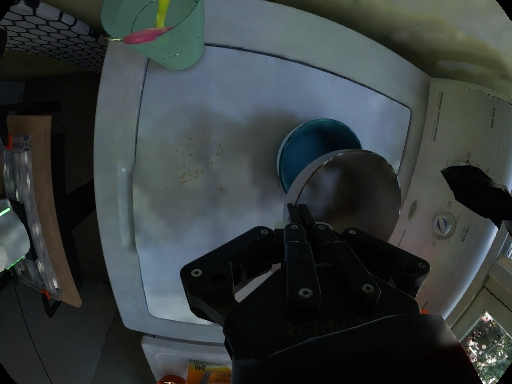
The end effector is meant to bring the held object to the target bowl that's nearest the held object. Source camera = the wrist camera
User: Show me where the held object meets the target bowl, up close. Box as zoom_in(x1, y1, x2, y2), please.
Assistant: zoom_in(220, 90, 440, 310)
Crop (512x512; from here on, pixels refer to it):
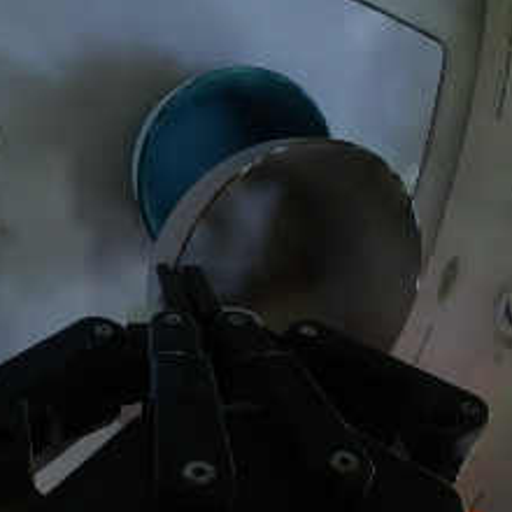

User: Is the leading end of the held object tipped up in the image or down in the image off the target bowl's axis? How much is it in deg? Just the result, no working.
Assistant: 3.9° down

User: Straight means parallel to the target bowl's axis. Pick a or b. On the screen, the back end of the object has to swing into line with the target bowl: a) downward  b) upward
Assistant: a

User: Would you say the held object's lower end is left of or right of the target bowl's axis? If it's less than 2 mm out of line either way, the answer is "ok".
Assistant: Left

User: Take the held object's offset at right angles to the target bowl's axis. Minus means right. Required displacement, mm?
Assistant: -11.5 mm

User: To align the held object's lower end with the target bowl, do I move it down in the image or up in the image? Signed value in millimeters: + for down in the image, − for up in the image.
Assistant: -27.0

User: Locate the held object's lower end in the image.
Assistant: (245, 249)

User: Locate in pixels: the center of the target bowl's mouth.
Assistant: (244, 178)

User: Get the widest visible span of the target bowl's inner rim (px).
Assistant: 209

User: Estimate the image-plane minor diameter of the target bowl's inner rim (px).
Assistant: 184

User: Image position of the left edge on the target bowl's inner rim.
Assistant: (141, 179)

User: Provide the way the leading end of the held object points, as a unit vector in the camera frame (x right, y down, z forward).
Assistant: [-0.12, -0.27, 0.96]

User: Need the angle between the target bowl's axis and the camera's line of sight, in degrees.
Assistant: 28.4

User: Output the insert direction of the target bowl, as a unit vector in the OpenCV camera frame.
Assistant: [-0.12, -0.33, 0.94]

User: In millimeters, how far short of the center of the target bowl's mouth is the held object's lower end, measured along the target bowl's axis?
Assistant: Hard to tell at this size: about 13 to 41 mm. A closer look would settle it.

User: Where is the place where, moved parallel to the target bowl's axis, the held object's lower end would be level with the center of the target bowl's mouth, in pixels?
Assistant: (220, 228)
